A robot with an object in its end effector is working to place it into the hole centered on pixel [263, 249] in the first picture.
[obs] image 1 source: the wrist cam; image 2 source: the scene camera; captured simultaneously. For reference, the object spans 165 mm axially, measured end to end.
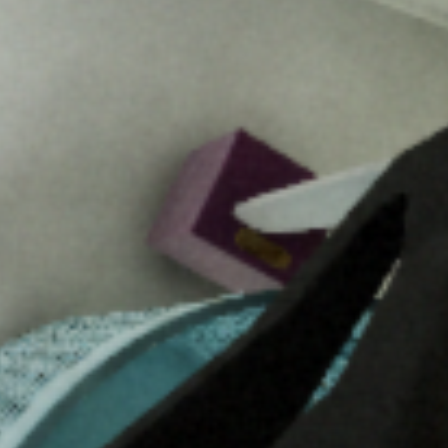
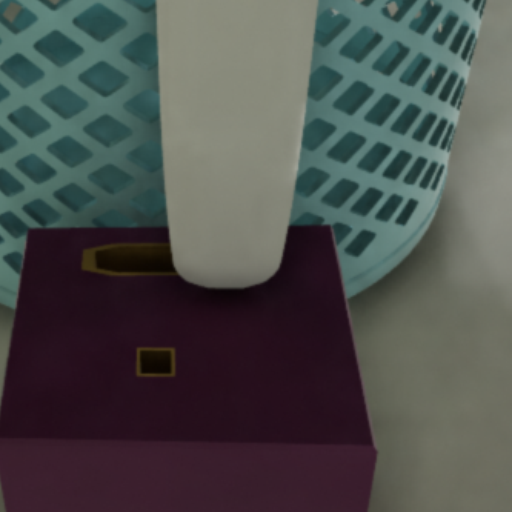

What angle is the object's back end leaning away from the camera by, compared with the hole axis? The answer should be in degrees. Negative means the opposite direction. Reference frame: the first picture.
0
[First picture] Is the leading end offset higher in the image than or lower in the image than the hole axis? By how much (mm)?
6.7 mm higher
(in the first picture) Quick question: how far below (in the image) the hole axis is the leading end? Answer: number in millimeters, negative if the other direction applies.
-6.7
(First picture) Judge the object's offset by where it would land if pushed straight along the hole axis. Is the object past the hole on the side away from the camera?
No
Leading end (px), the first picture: (248, 219)
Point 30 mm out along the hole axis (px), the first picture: (327, 240)
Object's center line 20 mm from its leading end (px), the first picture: (287, 212)
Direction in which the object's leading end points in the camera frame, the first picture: [-0.40, 0.20, 0.89]
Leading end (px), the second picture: (225, 281)
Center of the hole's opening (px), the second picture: (156, 259)
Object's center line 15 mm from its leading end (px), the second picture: (228, 143)
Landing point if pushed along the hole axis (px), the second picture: (225, 286)
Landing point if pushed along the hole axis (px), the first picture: (247, 220)
